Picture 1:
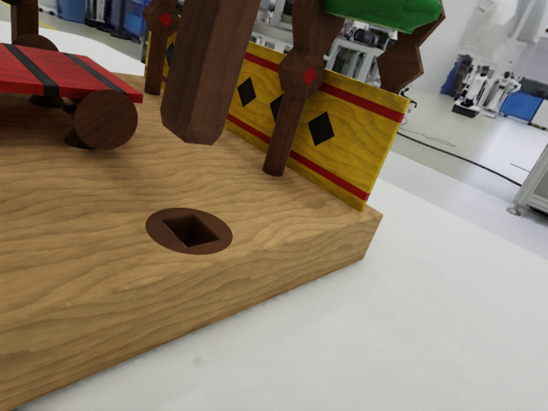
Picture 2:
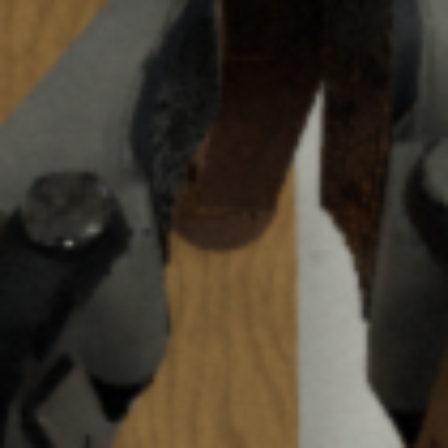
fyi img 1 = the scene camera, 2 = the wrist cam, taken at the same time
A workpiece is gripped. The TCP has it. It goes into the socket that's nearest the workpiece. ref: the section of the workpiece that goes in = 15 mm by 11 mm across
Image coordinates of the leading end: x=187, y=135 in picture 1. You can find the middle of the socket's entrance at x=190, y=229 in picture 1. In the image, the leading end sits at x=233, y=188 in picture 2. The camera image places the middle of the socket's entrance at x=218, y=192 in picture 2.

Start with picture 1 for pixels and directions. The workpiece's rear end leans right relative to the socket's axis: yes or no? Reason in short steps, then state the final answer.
Leading end at x=187, y=135
20 mm back along its center line: x=206, y=61
If it were straight, that would be at x=201, y=59
The difference has a component of 5.6 px right
At about 4.13 px/mm, that's 5.6 / 4.13 = 1.4 mm
Its rear end leans asin(1.4 / 20) = 4° that way, so its leading end points left
Final answer: Yes
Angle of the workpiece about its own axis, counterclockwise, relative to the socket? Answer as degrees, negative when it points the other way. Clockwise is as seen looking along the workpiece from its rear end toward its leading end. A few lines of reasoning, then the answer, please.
Across its leading end, its midline runs from x=171, y=133 to x=201, y=137
Matched to the socket, that would run from x=171, y=134 to x=201, y=137
So it's rolled about 1° clockwise
Final answer: -1
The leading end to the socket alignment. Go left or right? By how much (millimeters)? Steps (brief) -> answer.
Leading end at x=187, y=135, socket at x=190, y=229
Gap along the axis ≈ 32.3 mm
Pushed straight in, it lands at x=169, y=234
Its miss has a component of 19.9 px left
Scale that way ≈ 3.23 px/mm
Offset = 19.9 / 3.23 = 6.2 mm
Final answer: 6.2 mm right
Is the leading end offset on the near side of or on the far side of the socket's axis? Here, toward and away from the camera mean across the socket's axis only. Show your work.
Picture 1: leading end at x=187, y=135, socket at x=190, y=229
Picture 2: leading end at x=233, y=188, socket at x=218, y=192
Let g be the gap along the axis, d the offset away from picture 1's camera, and s the offset to the right in picture 1
s ≈ -6.1 mm
In picture 1 it looks 24.7 mm out along the axis: 0.85 g + 0.52 d + 0.02 s = 24.7
In picture 2 it looks 2.7 mm across the axis (right is positive): -0.93 d + 0.36 s = 2.7
Solving: g = 32.4 mm, d = -5.3 mm
Final answer: Near side
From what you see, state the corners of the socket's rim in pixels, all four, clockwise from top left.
x=162, y=219, x=193, y=214, x=219, y=238, x=187, y=246
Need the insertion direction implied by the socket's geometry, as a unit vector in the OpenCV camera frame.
[-0.27, 0.87, 0.42]
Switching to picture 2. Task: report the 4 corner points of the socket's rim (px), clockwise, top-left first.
x=185, y=165, x=253, y=168, x=253, y=218, x=183, y=216
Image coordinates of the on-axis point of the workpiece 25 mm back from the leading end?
x=246, y=139
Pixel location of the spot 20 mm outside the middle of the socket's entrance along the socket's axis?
x=226, y=167
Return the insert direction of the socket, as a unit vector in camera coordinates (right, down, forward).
[-0.09, 0.45, 0.89]
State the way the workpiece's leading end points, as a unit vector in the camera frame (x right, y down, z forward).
[-0.09, 0.52, 0.85]
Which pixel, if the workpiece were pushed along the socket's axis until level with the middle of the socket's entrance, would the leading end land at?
x=221, y=226
